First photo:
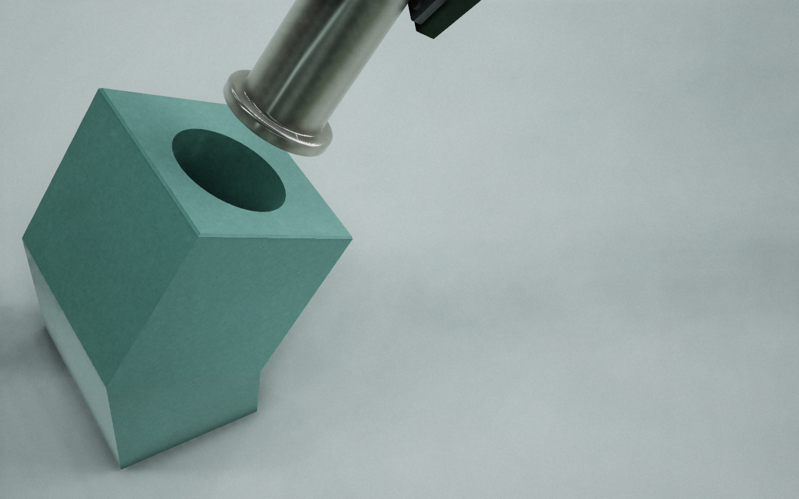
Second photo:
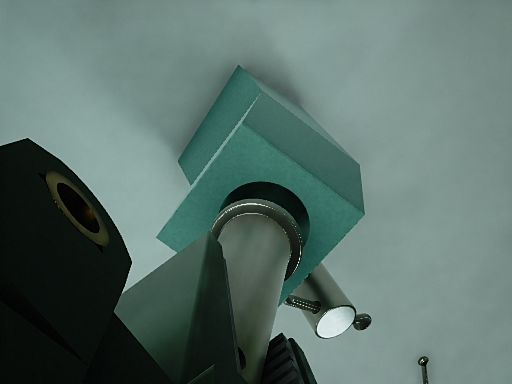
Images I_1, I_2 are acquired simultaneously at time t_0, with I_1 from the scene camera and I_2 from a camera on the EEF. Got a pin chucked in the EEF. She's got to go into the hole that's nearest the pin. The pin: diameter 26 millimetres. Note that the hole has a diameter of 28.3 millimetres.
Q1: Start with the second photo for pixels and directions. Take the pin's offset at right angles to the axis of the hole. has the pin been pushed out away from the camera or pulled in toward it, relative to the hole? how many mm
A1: pulled in toward the camera, 2.6 mm
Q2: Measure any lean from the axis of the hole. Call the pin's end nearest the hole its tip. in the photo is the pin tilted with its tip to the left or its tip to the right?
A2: right
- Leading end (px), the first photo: [274, 118]
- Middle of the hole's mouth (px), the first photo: [230, 169]
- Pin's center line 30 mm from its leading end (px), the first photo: [347, 7]
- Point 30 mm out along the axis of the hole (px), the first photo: [294, 62]
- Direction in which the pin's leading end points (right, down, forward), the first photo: [-0.55, 0.72, 0.43]
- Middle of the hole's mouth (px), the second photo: [263, 224]
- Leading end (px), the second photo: [256, 241]
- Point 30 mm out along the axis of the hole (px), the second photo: [248, 274]
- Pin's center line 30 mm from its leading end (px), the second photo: [235, 298]
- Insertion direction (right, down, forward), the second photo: [0.14, -0.37, 0.92]
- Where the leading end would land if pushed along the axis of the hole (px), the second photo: [263, 217]
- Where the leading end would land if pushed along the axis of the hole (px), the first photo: [239, 176]
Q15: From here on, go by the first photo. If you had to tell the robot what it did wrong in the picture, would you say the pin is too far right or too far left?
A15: I'd say it's too far right.
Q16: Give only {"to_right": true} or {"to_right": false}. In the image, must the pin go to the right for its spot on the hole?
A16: {"to_right": false}
